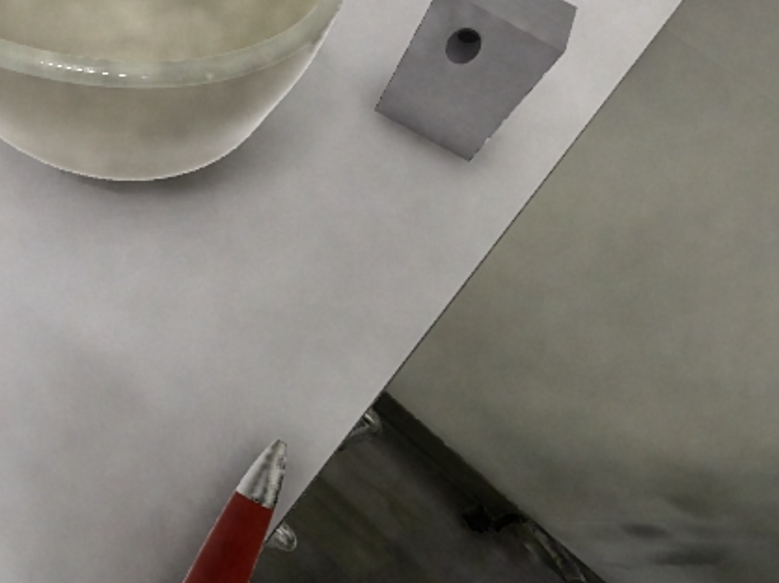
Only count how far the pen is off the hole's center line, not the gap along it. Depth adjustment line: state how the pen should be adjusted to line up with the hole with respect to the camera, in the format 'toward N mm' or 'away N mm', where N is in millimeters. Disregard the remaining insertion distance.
toward 12.2 mm
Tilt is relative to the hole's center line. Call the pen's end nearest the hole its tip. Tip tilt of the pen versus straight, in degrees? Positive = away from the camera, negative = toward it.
-12°
